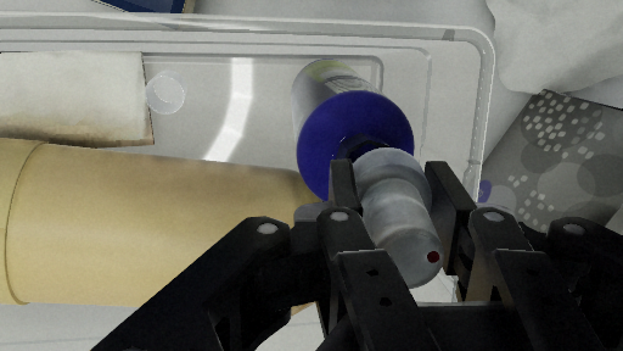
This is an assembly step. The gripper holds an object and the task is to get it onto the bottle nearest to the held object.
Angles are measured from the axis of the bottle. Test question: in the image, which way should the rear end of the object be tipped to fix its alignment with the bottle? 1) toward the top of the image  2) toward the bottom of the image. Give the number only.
1
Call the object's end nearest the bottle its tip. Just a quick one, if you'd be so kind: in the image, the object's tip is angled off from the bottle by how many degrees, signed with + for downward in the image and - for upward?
-5°
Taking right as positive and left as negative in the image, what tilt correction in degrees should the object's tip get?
-6°
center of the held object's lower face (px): (384, 184)
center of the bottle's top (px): (369, 168)
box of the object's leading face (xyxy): [344, 147, 424, 220]
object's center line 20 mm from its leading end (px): (395, 211)
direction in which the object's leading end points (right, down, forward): [-0.04, -0.39, 0.92]
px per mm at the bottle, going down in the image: 2.5
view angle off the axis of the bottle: 23°
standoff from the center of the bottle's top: 19 mm
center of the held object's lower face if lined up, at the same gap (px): (383, 184)
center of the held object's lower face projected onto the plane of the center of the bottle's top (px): (369, 168)
